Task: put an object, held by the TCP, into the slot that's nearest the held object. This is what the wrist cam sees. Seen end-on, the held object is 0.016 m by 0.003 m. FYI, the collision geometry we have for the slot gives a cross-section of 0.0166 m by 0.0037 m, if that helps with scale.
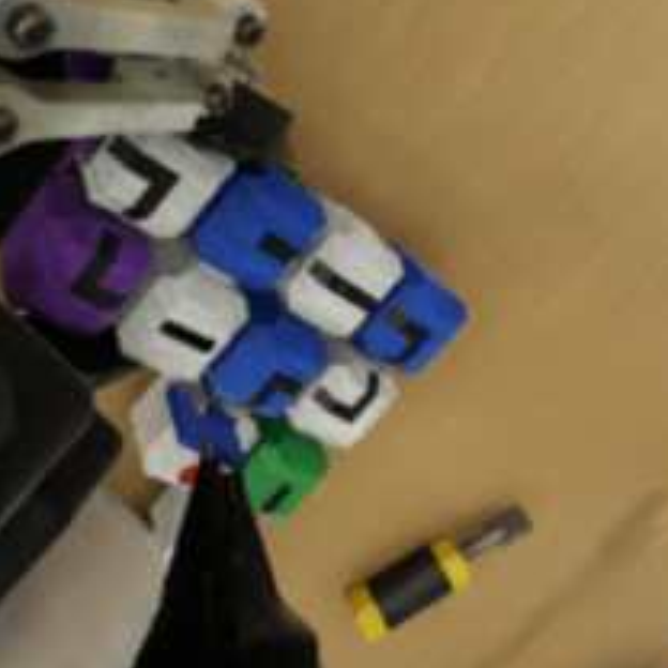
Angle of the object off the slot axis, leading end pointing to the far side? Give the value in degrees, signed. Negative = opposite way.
14
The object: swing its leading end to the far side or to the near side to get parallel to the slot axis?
Near side
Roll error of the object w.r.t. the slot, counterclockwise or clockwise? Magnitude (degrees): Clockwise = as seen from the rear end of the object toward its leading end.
1° counterclockwise
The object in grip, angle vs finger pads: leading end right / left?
Left
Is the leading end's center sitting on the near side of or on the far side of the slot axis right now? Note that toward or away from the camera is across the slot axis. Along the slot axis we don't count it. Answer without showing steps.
Far side
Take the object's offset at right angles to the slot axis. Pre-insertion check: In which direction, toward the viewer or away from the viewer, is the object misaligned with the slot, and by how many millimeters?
Away from the viewer, 2.3 mm
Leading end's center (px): [194, 397]
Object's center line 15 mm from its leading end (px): [207, 433]
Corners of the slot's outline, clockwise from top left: [167, 320], [218, 344], [208, 355], [157, 331]
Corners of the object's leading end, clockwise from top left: [170, 379], [223, 406], [218, 414], [165, 386]
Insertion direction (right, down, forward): [-0.32, -0.44, 0.84]
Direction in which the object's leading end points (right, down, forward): [-0.25, -0.23, 0.94]
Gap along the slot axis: 17.0 mm
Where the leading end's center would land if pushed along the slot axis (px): [178, 350]
